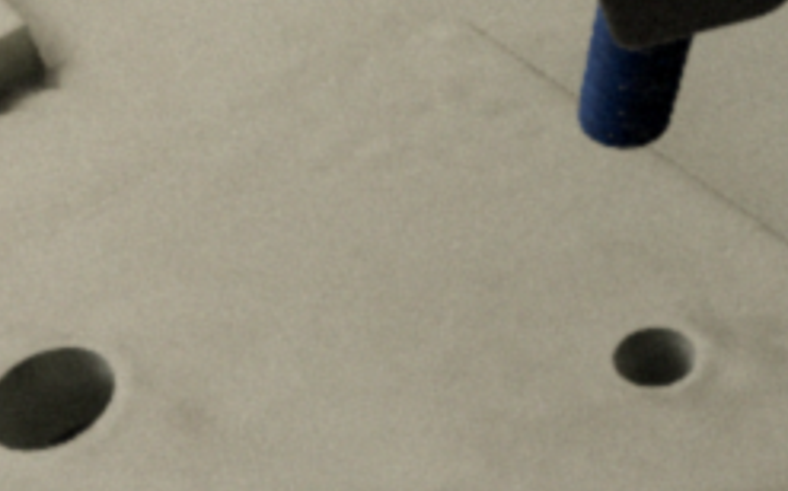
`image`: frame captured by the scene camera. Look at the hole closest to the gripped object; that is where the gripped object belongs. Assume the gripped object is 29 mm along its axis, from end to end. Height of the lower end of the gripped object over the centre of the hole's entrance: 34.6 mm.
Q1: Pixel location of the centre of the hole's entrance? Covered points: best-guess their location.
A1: (655, 356)
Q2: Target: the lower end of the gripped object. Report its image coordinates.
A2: (623, 116)
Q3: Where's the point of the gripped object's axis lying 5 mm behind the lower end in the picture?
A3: (633, 71)
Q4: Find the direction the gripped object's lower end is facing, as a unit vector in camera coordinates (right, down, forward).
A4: [0.02, 0.47, 0.88]
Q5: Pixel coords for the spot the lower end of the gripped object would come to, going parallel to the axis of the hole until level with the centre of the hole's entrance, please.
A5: (633, 385)
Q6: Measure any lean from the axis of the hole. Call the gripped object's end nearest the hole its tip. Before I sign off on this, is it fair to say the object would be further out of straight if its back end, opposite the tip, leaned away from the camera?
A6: No
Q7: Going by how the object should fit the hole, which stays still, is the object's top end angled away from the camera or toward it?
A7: The top end is angled 8 degrees toward the camera.
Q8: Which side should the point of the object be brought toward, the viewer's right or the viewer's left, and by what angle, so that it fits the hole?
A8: The viewer's right, 12°
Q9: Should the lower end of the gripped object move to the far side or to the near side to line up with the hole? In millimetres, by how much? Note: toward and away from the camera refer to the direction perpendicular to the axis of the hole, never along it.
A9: far side, 4 mm
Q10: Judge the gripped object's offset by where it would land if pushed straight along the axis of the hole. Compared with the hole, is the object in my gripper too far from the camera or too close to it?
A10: It's too close to the camera.
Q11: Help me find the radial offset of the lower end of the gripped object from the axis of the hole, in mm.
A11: 5 mm
